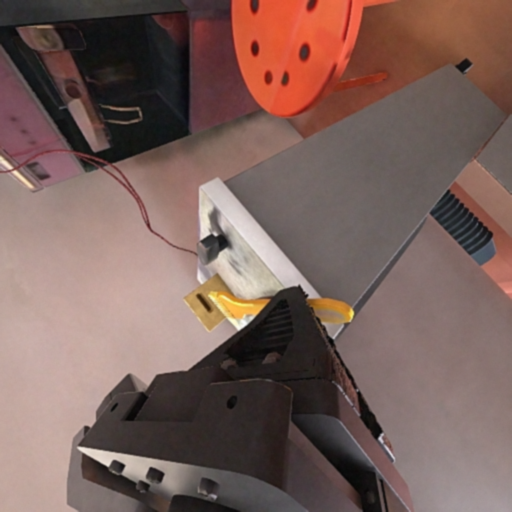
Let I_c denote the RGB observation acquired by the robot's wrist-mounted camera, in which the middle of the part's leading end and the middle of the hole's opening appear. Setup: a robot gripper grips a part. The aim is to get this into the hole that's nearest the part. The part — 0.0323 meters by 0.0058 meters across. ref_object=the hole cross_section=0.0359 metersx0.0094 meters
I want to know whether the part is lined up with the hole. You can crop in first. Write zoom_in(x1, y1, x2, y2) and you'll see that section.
zoom_in(170, 240, 290, 360)
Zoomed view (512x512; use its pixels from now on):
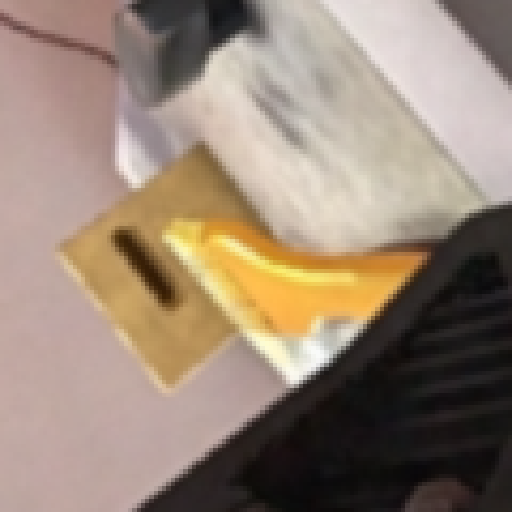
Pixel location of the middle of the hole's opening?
[149, 267]
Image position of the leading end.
[211, 277]
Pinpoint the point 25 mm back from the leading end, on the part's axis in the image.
[276, 280]
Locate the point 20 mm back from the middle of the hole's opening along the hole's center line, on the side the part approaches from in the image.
[156, 267]
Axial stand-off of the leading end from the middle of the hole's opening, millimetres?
Can't tell exactly from nearly end-on: roughly 119 to 153 mm. A side view would settle it.
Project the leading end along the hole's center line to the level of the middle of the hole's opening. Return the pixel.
[147, 275]
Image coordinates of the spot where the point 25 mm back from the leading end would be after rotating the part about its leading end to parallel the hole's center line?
[234, 277]
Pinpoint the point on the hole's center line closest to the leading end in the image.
[214, 264]
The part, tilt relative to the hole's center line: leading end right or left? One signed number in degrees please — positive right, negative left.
-21
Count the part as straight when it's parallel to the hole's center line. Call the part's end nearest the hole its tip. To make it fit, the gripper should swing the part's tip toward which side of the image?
Right
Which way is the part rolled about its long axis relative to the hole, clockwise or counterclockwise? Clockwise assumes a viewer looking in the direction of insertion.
counterclockwise
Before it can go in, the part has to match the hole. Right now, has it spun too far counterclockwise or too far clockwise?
counterclockwise
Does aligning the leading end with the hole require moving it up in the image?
yes
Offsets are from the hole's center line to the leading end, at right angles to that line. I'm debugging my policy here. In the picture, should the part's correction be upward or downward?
Upward
